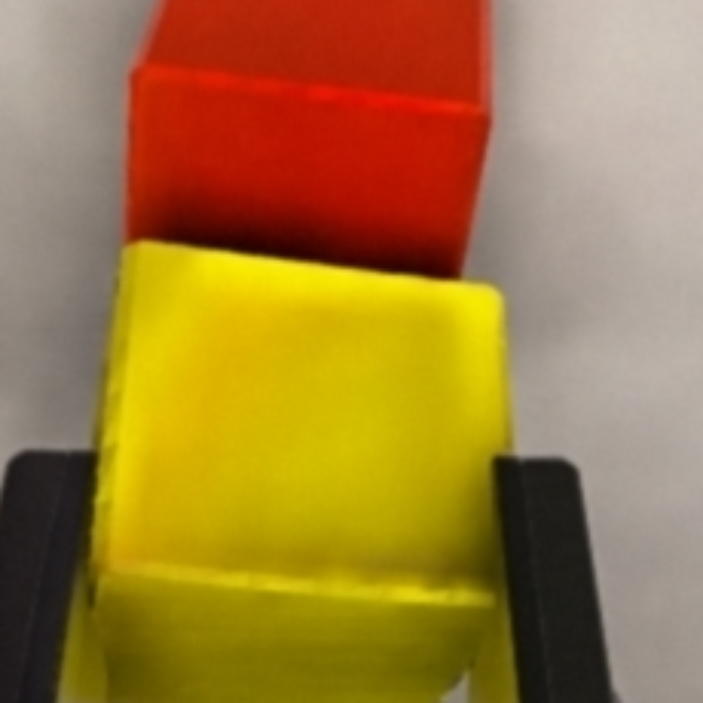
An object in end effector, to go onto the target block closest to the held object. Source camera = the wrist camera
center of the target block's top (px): [294, 233]
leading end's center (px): [284, 358]
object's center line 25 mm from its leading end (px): [278, 631]
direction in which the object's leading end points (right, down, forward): [0.00, -0.69, 0.73]
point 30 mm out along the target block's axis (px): [249, 501]
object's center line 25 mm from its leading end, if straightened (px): [246, 588]
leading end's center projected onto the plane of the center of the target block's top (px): [291, 315]
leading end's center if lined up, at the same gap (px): [287, 276]

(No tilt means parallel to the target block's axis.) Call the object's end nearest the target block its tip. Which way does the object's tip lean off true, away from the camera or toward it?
Toward

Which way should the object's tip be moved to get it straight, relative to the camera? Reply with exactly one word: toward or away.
away

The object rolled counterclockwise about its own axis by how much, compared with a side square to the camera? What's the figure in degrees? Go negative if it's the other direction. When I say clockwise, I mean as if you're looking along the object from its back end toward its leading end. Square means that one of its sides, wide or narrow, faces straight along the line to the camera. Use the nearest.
-10.3

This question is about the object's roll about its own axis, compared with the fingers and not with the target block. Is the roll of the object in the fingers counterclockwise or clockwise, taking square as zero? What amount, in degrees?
clockwise, 9.7 degrees

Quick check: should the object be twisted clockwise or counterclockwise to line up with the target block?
counterclockwise

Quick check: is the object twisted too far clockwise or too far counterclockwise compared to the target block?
clockwise

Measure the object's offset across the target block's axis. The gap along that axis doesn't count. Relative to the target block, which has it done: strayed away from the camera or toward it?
away

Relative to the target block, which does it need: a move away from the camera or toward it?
toward

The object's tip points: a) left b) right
a

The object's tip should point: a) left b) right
b
